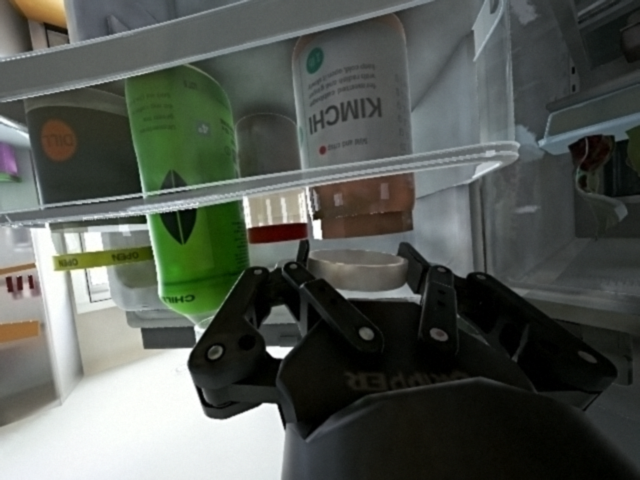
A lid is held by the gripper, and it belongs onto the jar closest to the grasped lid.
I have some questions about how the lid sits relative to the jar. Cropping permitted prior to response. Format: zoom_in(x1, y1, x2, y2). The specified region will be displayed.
zoom_in(280, 170, 460, 350)
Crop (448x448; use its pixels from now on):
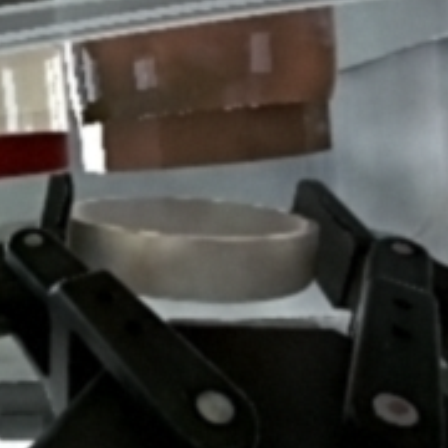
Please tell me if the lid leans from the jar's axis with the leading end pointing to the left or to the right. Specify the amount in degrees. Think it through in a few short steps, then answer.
Leading end at (185, 212)
10 mm back along its center line: (184, 245)
If it were straight, that would be at (188, 245)
The difference has a component of 4.6 px to the left
At about 3.34 px/mm, that's 4.6 / 3.34 = 1.4 mm
Its tail end leans asin(1.4 / 10) = 8° that way, so its leading end points to the right
Answer: Right, 8 degrees
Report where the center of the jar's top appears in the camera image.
(202, 159)
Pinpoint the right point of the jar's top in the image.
(327, 148)
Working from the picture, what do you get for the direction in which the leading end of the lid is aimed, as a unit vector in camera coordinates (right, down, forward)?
[0.03, -1.00, -0.09]
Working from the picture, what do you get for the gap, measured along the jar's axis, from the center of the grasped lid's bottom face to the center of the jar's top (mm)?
15.9 mm
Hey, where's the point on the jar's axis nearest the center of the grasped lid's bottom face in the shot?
(207, 214)
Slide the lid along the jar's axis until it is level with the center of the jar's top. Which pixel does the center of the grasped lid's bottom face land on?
(181, 160)
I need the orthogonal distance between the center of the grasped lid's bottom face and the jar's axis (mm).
8.9 mm
